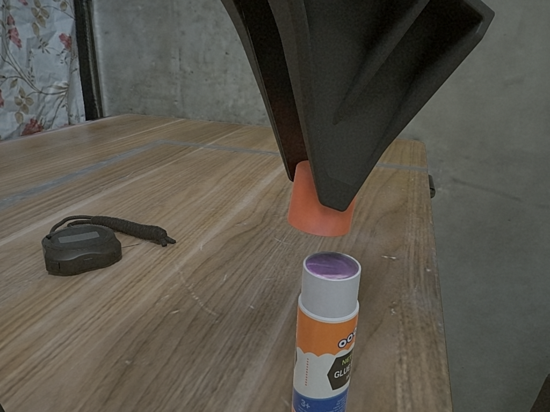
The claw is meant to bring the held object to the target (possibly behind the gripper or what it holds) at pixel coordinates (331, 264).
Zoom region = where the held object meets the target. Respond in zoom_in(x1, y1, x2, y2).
zoom_in(260, 170, 430, 340)
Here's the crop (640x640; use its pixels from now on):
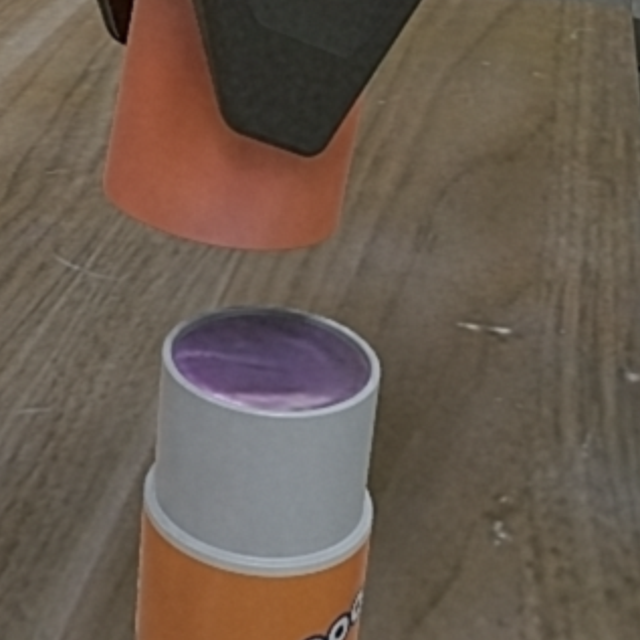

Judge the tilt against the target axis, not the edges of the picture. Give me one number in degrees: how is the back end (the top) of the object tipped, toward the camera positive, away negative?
-3°

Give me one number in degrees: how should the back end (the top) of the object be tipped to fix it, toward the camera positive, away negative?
+3°

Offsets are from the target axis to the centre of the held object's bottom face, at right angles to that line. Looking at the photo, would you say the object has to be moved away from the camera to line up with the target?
No

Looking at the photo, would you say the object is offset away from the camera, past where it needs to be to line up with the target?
Yes

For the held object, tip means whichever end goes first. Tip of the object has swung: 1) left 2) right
1
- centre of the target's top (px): [270, 355]
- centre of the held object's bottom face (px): [219, 200]
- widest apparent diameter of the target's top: 221 px
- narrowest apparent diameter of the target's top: 109 px
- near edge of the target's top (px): [267, 414]
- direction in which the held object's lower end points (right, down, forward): [-0.13, 0.93, 0.34]
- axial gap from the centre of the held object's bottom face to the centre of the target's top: 15.5 mm
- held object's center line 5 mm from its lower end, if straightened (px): [222, 160]
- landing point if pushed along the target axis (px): [210, 320]
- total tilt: 6°
